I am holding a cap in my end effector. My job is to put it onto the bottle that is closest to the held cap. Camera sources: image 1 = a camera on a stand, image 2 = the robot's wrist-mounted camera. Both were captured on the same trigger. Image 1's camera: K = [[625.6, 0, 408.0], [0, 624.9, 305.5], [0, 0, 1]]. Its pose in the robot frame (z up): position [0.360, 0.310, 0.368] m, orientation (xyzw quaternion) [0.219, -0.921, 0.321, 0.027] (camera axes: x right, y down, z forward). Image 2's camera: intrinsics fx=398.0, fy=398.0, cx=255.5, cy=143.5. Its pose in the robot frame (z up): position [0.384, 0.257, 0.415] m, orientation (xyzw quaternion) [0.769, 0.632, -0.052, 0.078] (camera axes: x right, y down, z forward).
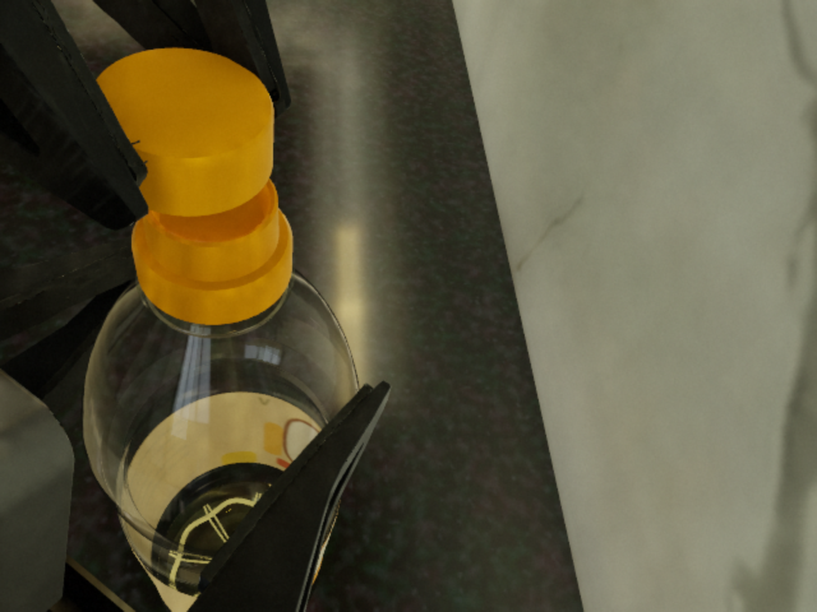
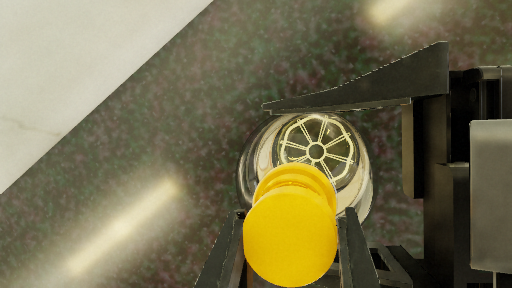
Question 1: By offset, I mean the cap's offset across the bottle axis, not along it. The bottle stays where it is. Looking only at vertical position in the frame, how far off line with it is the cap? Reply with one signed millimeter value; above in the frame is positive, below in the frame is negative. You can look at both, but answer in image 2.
-3 mm
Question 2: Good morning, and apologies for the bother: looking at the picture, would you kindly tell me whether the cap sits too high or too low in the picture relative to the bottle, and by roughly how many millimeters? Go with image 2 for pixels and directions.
Too low, by 3 mm
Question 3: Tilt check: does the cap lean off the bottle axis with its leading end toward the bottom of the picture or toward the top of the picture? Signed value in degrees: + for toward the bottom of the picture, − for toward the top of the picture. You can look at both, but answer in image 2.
1
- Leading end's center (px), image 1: (189, 157)
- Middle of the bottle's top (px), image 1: (210, 195)
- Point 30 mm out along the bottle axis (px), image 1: (199, 53)
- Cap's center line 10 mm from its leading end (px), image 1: (185, 111)
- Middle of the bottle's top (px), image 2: (290, 214)
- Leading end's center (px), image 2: (291, 230)
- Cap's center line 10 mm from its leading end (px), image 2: (288, 238)
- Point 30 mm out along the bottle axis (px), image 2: (280, 239)
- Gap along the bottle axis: 8 mm
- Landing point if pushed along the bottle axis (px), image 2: (293, 223)
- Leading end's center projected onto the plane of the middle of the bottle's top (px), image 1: (193, 189)
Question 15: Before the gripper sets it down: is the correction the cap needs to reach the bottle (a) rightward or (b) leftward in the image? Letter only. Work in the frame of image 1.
a
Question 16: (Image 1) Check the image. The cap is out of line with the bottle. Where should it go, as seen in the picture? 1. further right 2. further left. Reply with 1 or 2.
1
